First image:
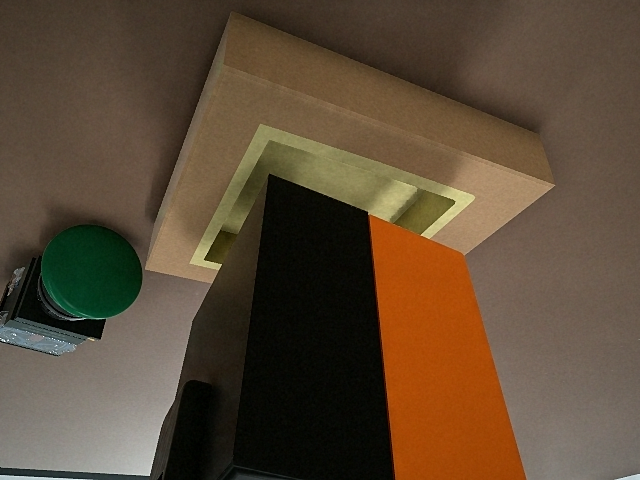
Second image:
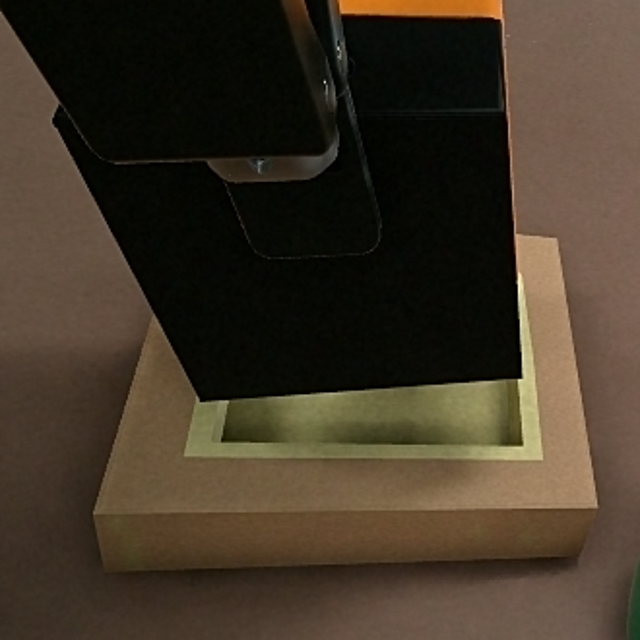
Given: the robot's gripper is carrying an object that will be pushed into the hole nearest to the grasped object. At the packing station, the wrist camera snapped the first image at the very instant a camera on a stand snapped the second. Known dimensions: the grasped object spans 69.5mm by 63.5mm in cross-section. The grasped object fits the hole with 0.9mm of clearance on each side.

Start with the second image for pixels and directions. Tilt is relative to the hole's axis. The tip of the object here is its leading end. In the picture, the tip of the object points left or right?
right
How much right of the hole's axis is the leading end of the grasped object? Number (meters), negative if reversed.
-0.0029
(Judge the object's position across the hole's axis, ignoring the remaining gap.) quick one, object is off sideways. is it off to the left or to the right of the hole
to the left
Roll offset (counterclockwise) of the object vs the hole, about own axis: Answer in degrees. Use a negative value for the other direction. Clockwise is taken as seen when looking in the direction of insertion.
-1
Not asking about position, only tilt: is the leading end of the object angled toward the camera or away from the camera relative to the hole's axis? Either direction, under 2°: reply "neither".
away
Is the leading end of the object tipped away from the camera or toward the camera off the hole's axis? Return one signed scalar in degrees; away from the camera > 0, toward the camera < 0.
6
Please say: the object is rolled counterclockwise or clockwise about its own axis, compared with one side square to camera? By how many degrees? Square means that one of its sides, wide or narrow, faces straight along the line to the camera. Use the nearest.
12° clockwise
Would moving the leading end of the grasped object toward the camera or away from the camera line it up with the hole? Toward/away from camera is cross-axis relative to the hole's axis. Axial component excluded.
away
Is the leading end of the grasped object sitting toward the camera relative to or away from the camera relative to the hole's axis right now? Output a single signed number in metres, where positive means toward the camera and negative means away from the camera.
0.0020
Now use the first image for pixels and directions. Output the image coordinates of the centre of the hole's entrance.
(320, 232)
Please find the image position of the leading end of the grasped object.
(319, 285)
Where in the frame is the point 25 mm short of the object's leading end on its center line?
(319, 350)
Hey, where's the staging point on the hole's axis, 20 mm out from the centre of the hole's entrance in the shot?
(321, 282)
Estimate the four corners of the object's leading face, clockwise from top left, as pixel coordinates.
(269, 171), (464, 247), (354, 365), (192, 318)
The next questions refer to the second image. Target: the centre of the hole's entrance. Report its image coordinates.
(381, 348)
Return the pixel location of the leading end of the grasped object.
(375, 289)
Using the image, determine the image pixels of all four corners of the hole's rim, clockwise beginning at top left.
(247, 257), (509, 279), (524, 446), (209, 441)
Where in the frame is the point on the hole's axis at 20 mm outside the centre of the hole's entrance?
(387, 294)
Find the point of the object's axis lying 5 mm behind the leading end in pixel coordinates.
(372, 275)
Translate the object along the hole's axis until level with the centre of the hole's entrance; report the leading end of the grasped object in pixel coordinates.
(369, 353)
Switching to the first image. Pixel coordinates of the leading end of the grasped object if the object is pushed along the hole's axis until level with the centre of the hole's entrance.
(319, 227)
